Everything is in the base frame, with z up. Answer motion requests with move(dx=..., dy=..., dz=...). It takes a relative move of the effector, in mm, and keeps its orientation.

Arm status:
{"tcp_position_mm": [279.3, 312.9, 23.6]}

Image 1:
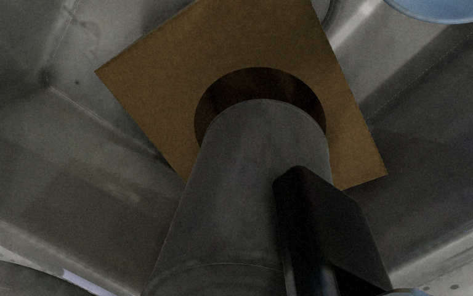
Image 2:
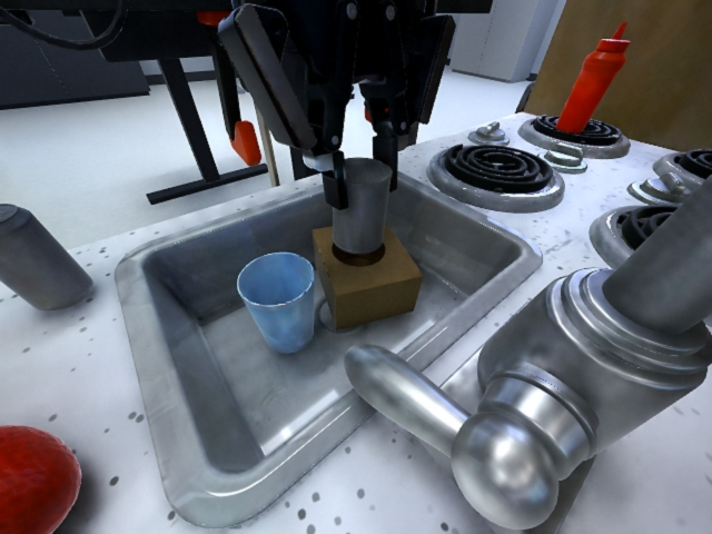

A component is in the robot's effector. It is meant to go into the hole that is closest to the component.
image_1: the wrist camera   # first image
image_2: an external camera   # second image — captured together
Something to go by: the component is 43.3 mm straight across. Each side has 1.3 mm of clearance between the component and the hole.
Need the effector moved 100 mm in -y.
move(dx=0.0, dy=-100.0, dz=0.0)
